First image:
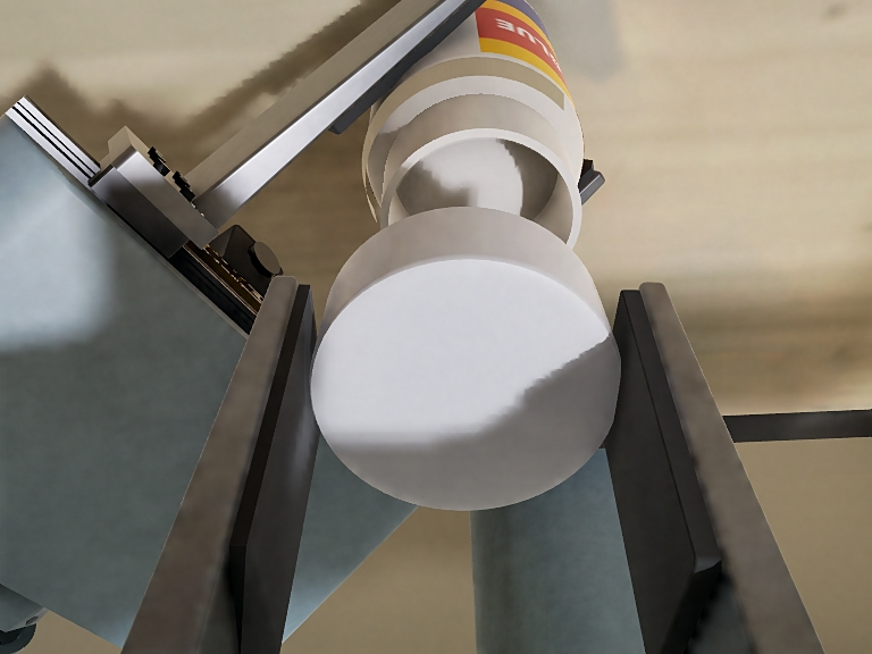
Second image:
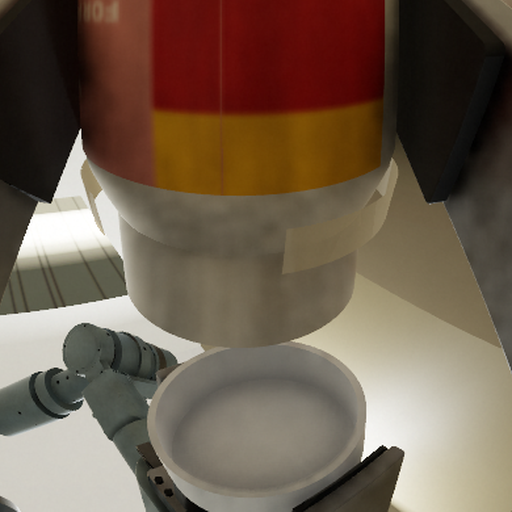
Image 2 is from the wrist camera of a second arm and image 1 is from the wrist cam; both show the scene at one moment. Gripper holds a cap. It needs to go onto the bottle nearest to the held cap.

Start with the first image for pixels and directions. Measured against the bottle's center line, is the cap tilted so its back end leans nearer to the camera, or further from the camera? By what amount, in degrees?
nearer, 8 deg
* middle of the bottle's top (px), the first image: [480, 223]
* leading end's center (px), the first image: [462, 336]
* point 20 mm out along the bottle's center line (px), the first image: [484, 273]
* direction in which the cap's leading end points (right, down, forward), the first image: [0.00, -0.52, 0.86]
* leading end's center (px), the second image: [255, 409]
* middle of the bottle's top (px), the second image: [240, 275]
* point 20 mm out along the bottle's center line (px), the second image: [241, 343]
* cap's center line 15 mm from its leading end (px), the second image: [261, 436]
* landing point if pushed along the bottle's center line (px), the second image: [255, 286]
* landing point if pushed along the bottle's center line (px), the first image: [458, 223]
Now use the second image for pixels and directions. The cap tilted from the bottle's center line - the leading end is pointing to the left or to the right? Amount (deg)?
left, 7 deg
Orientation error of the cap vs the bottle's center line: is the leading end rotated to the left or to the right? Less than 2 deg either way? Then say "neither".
left
